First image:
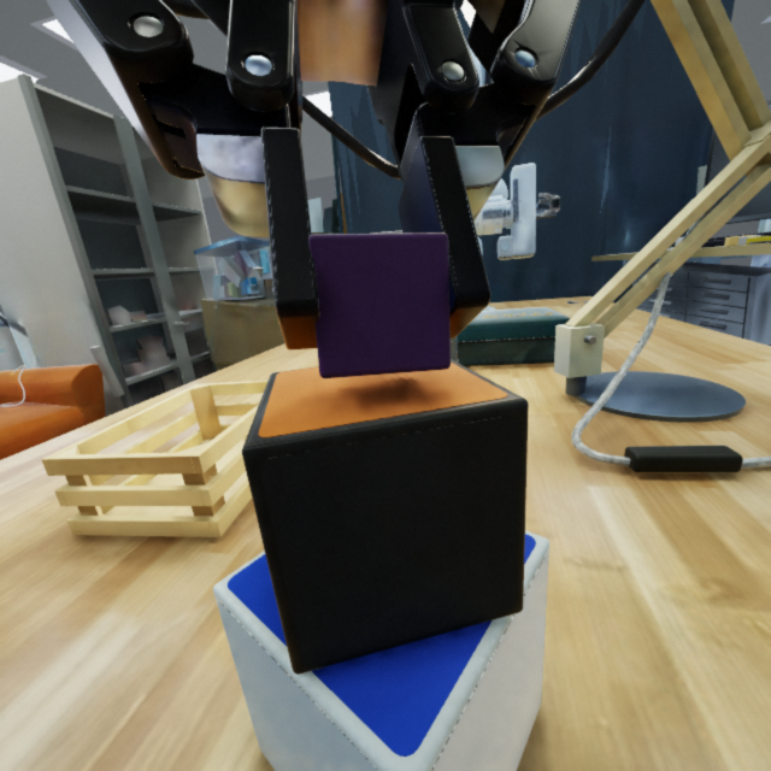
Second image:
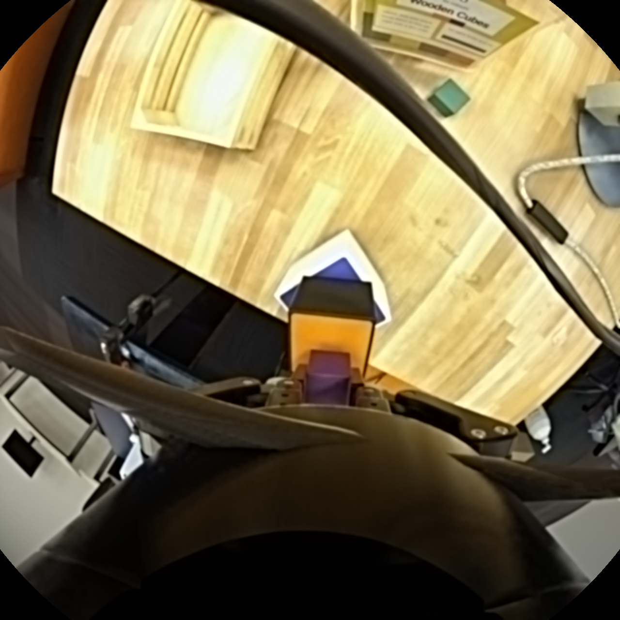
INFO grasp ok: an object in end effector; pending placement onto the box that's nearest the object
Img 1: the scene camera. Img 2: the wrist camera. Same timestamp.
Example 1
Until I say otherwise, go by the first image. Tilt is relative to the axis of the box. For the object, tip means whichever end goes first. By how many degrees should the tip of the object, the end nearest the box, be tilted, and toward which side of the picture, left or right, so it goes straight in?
2.7° to the right

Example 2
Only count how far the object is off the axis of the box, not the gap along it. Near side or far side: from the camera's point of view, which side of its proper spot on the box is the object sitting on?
Near side

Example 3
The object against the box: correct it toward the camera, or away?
away

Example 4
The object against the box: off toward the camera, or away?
toward the camera

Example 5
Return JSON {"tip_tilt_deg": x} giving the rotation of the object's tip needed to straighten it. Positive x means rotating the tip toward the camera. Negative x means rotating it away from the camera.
{"tip_tilt_deg": -6.6}

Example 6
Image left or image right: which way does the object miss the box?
Image right
